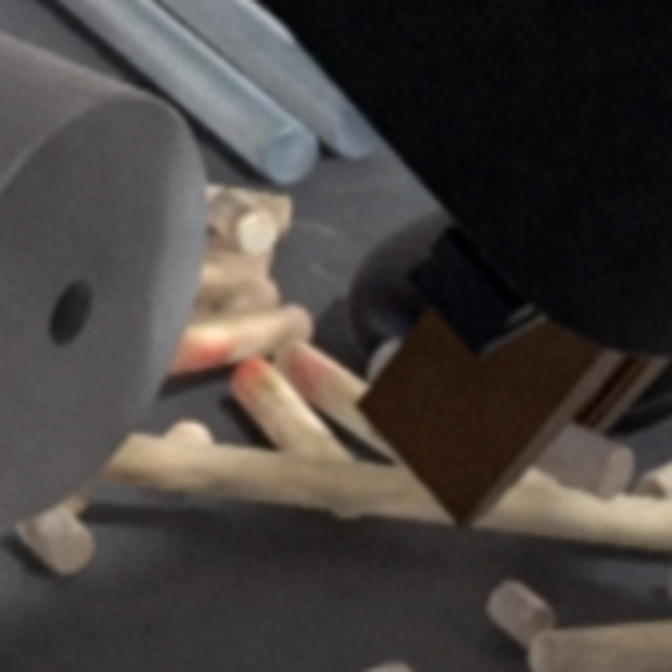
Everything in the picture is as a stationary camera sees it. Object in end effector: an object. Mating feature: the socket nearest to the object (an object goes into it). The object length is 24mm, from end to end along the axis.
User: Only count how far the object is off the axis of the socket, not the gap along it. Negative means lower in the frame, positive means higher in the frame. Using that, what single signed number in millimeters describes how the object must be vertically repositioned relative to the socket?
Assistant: -6 mm

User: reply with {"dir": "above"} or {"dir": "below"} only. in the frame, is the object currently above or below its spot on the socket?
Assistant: {"dir": "above"}

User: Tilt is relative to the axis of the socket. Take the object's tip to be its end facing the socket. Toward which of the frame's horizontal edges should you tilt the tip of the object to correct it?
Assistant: Toward the bottom edge
